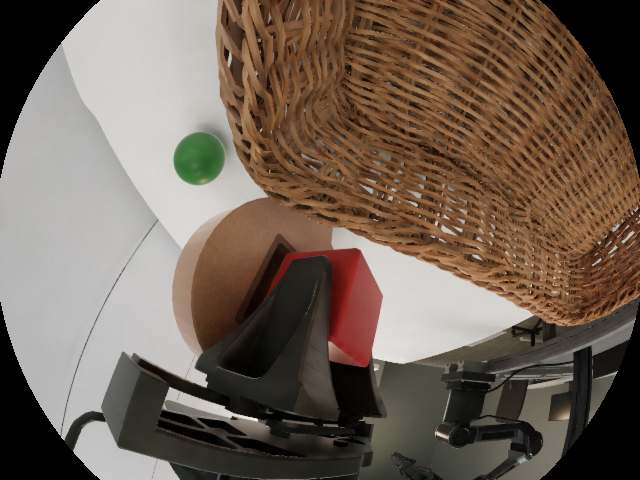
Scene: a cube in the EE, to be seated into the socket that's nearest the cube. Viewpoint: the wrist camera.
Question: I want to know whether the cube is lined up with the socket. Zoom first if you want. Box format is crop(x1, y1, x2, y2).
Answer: crop(170, 220, 390, 440)
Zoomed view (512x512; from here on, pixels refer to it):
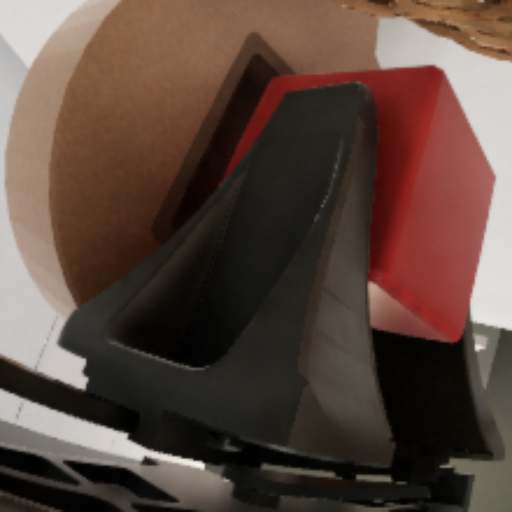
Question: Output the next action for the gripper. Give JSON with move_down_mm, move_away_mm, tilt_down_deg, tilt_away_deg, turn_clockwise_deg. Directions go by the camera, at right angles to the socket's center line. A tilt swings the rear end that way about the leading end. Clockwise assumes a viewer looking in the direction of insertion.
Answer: {"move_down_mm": -4.9, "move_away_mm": 0.0, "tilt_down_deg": 1, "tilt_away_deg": -4, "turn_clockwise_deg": -4}
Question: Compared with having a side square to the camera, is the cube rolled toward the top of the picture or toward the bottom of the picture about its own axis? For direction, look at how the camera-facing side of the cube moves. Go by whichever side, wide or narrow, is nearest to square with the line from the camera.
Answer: up
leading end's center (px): (284, 200)
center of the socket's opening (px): (276, 181)
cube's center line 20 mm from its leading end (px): (346, 205)
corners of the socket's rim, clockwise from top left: (255, 49), (353, 147), (298, 297), (168, 226)
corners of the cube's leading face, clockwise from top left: (270, 73), (351, 170), (300, 311), (189, 239)
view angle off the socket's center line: 46 deg
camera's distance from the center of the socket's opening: 14.8 cm
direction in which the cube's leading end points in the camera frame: [-0.84, 0.09, 0.53]
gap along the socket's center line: 3.9 mm
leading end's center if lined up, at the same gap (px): (286, 182)
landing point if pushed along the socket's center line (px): (274, 198)
